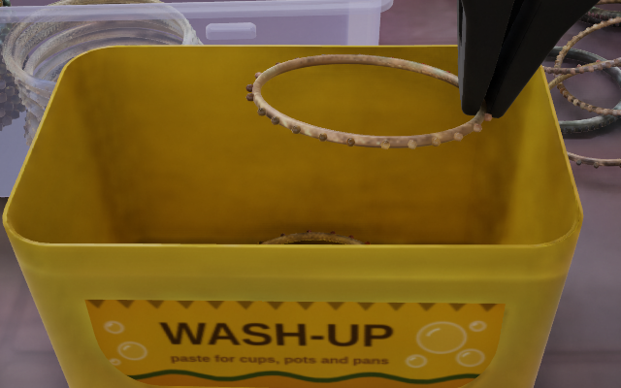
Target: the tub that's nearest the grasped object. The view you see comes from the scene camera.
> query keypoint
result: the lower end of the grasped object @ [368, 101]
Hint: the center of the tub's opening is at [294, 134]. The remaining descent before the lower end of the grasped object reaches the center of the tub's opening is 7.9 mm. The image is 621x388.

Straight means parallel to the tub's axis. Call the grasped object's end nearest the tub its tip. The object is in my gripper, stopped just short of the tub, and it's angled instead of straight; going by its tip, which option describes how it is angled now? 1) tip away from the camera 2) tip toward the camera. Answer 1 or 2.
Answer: 2
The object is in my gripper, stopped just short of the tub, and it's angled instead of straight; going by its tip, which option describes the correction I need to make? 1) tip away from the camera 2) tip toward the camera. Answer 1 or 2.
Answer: 1
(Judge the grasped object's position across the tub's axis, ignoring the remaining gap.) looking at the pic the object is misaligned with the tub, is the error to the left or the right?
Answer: to the right
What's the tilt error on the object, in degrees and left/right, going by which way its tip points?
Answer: 5.2° left
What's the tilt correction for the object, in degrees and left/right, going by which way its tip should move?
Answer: 5.2° right
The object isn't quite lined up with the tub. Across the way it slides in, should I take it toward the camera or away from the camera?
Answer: toward
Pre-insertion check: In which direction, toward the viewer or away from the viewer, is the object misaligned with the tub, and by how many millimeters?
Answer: Away from the viewer, 1.5 mm
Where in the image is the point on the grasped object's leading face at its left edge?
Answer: [246, 94]
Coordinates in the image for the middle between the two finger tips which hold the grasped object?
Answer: [479, 101]
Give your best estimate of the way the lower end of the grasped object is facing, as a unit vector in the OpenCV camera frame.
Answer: [-0.06, 0.89, 0.45]
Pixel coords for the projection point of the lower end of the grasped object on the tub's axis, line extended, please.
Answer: [293, 107]
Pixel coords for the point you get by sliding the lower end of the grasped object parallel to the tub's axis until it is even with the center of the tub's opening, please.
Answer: [368, 128]
